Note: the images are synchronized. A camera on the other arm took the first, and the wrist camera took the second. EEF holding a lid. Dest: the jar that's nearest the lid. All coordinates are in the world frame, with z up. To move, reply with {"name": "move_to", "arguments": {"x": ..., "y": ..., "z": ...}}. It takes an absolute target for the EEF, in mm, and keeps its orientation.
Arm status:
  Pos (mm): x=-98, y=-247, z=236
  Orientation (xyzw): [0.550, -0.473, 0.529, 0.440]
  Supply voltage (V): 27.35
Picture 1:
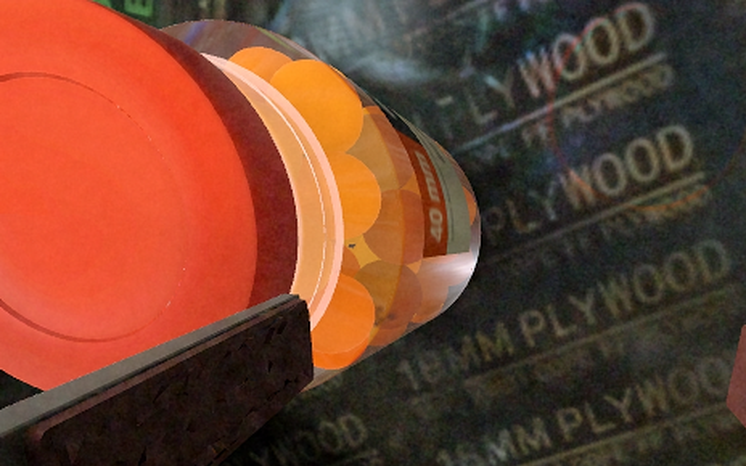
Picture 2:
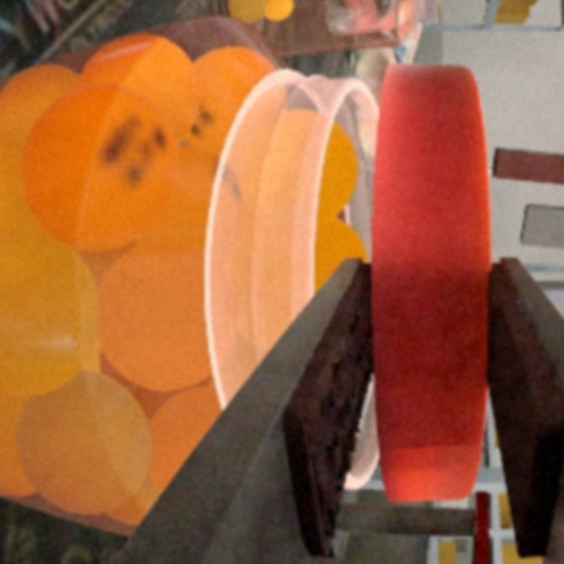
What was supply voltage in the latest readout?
27.35 V
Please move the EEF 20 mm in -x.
{"name": "move_to", "arguments": {"x": -118, "y": -247, "z": 236}}
